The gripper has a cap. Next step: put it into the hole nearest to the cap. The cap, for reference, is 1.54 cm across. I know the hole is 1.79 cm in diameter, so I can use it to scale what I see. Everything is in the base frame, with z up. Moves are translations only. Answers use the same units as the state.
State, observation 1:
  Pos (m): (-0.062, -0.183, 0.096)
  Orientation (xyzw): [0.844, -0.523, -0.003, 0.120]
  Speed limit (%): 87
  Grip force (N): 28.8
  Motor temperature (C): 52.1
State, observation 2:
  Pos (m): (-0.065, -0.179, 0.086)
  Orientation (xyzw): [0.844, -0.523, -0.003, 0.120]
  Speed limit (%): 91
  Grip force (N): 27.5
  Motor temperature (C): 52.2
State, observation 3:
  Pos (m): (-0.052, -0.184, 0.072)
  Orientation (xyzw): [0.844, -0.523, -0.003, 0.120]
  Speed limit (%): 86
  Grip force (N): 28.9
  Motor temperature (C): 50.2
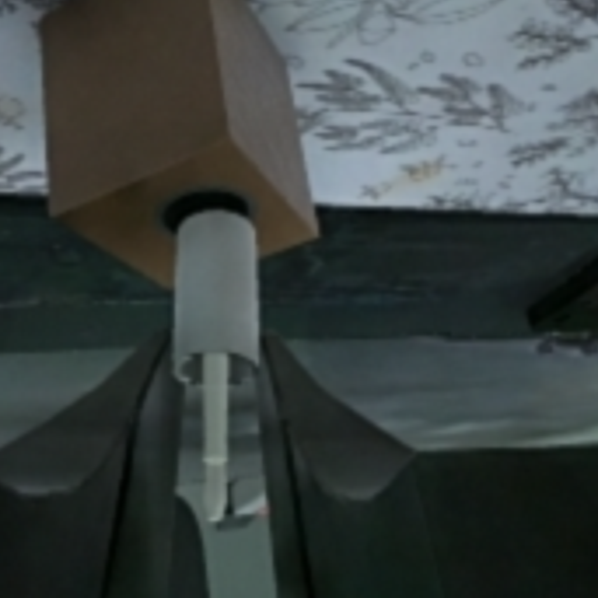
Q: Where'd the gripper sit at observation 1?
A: (-0.062, -0.183, 0.096)
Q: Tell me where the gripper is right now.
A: (-0.052, -0.184, 0.072)
